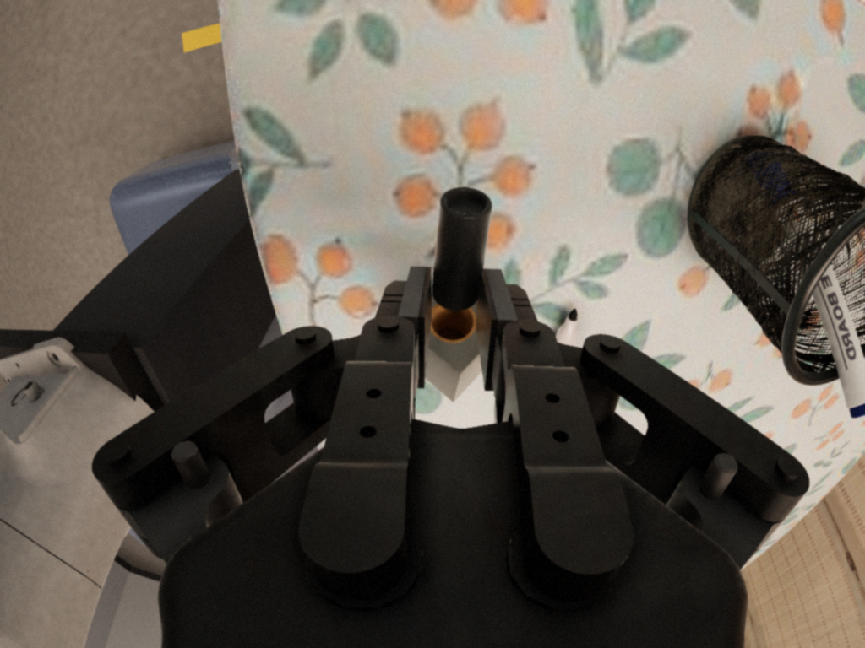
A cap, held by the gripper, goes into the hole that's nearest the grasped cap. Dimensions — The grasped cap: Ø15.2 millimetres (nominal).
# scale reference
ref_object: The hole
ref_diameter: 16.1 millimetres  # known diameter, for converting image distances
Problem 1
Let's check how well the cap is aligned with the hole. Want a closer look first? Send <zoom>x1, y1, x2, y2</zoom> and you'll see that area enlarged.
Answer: <zoom>350, 110, 620, 380</zoom>
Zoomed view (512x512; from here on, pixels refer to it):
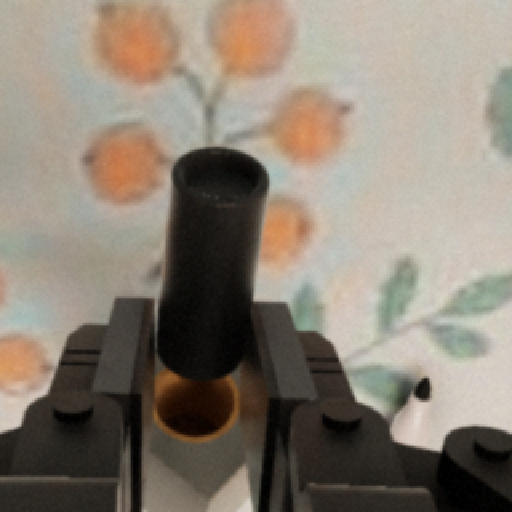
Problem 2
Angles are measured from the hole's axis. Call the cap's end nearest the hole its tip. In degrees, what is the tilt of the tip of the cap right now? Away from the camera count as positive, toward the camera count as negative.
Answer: -10°
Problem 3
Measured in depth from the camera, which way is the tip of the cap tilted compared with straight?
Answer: Toward the camera
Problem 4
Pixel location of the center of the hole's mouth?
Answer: (194, 400)
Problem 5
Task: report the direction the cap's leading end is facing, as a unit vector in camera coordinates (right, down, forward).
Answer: [-0.04, 0.60, 0.80]
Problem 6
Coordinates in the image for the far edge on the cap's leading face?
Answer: (204, 316)
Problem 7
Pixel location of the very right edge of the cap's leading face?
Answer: (243, 353)
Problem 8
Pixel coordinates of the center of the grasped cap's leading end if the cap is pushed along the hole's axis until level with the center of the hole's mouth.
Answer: (191, 408)
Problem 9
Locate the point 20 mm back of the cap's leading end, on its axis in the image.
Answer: (210, 263)
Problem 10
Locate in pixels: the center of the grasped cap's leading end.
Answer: (200, 347)
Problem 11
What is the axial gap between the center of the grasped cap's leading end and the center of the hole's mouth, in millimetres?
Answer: 23.4
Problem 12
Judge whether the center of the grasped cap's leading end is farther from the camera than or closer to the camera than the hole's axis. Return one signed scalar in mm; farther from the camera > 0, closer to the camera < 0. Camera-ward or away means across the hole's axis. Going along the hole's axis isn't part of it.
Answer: -2.0
